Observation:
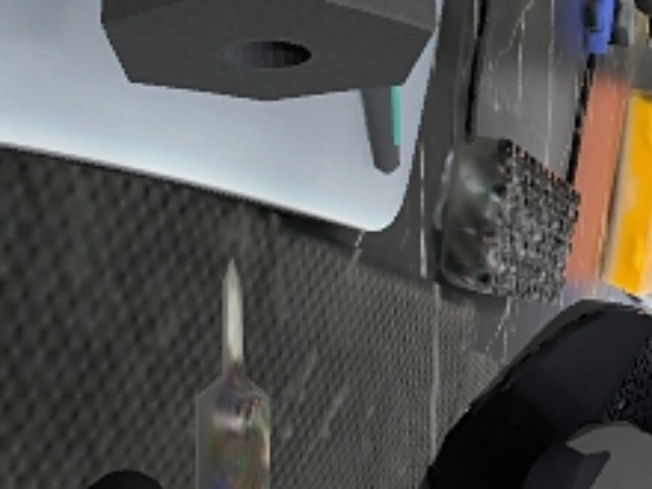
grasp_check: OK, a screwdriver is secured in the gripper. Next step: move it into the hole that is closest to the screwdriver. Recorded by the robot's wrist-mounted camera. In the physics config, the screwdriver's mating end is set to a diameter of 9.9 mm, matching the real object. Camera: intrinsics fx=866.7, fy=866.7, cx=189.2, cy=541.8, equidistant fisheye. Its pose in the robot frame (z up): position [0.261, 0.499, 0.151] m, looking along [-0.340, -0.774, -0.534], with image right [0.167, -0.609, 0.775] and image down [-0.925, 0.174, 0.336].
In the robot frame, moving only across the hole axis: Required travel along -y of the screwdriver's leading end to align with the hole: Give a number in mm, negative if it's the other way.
-1.3
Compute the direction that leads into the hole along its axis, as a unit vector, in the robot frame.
[0.98, 0.00, -0.21]
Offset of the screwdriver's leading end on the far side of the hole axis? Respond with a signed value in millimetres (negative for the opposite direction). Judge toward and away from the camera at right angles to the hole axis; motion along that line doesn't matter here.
4.8
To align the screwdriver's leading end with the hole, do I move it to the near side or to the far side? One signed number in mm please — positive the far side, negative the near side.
-4.8
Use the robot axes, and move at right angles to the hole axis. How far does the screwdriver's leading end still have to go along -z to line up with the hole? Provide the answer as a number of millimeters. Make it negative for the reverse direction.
-6.6
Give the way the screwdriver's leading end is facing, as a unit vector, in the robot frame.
[0.97, -0.02, -0.23]
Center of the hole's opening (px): (268, 55)
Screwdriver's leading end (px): (232, 257)
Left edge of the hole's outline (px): (225, 55)
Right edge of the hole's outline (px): (311, 55)
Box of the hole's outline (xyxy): [225, 40, 311, 68]
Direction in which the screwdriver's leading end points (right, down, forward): [-0.01, -0.98, -0.19]
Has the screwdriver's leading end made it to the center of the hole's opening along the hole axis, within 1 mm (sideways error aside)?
No
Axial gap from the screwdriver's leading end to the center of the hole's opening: 26.9 mm
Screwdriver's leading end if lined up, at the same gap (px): (269, 253)
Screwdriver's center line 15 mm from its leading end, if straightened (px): (231, 369)
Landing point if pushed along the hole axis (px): (231, 66)
